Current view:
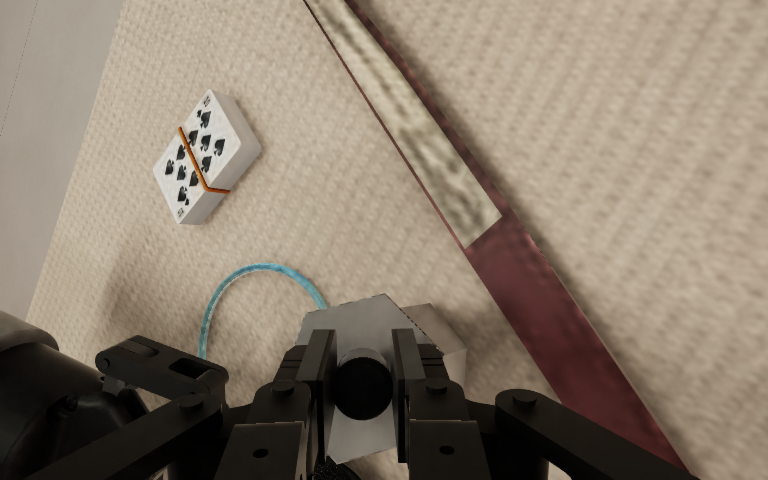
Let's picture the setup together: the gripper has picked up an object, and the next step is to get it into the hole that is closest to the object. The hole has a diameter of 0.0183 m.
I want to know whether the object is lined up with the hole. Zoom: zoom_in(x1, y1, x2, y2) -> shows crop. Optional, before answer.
zoom_in(310, 310, 410, 410)
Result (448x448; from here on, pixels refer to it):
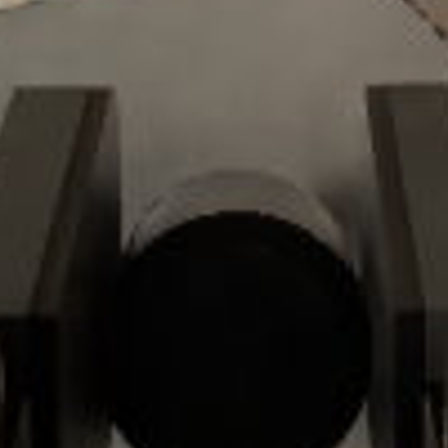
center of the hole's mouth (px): (234, 288)
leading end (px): (238, 283)
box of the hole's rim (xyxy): [116, 169, 350, 411]
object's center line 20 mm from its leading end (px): (236, 326)
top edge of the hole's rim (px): (235, 169)
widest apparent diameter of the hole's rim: 242 px
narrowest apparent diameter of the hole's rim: 232 px
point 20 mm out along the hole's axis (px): (230, 277)
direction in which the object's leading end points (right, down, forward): [-0.04, 0.12, 0.99]

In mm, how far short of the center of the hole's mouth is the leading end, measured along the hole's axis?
Unclear when looking along the axis: probably 0 to 19 mm. A look from the side would help.
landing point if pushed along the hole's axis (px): (238, 286)
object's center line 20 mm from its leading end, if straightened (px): (234, 271)

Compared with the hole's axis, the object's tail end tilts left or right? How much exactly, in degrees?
0.5 degrees right

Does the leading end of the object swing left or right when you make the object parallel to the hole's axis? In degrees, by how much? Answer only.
0.5 degrees right

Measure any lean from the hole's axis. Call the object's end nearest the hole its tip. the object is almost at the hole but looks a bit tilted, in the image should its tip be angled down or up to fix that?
its tip should be angled down.

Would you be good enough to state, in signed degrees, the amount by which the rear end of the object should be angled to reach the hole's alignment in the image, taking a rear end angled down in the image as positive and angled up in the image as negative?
-10.3°

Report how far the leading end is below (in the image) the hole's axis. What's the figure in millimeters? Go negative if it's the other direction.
-0.2
